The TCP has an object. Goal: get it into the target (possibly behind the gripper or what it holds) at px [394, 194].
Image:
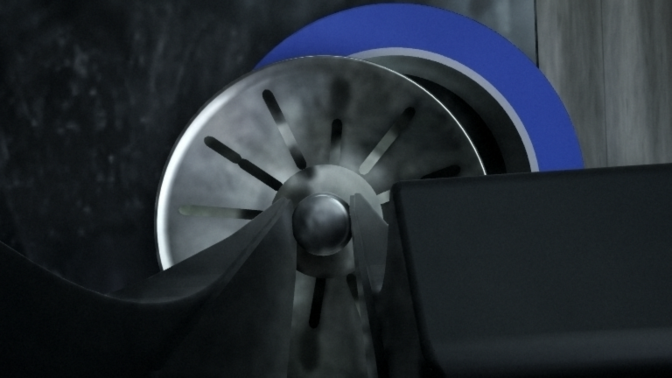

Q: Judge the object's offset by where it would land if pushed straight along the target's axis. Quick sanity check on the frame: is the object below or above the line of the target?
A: Below
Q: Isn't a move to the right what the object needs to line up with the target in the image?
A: Yes
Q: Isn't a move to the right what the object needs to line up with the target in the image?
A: Yes
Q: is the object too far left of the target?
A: yes
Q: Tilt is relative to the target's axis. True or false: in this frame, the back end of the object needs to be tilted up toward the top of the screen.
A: True
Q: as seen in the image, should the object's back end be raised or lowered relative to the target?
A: it should be raised.
